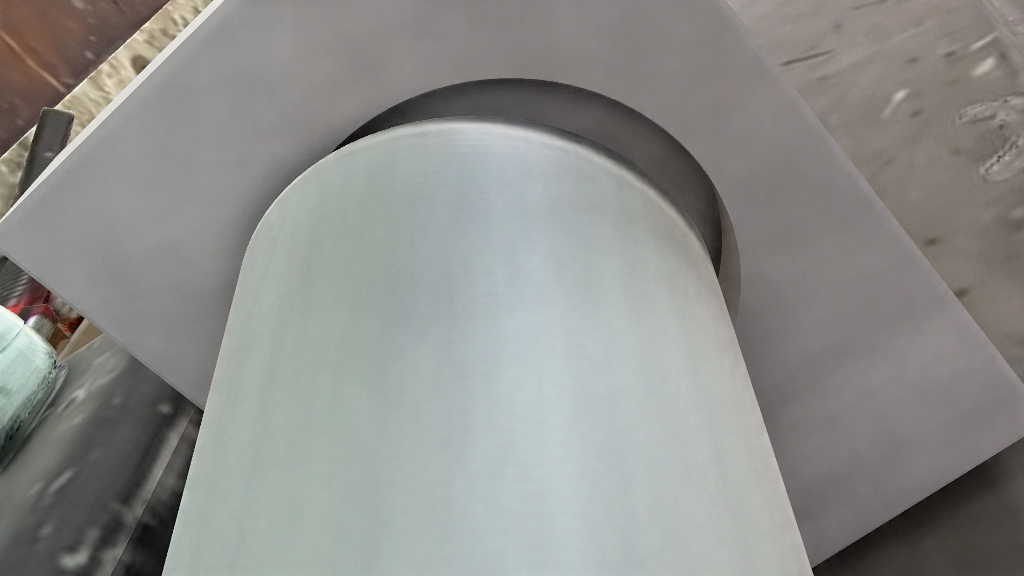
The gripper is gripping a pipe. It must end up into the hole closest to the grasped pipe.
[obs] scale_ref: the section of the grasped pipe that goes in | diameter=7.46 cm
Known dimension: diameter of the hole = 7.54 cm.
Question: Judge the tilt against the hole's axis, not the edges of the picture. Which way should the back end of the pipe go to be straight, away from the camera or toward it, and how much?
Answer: Toward the camera, 9 degrees.

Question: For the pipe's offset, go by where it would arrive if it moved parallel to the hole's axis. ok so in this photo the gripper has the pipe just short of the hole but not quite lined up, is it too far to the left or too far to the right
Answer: too far to the left

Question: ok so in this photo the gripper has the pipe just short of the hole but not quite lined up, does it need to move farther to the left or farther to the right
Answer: farther to the right

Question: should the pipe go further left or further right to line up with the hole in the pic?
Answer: further right
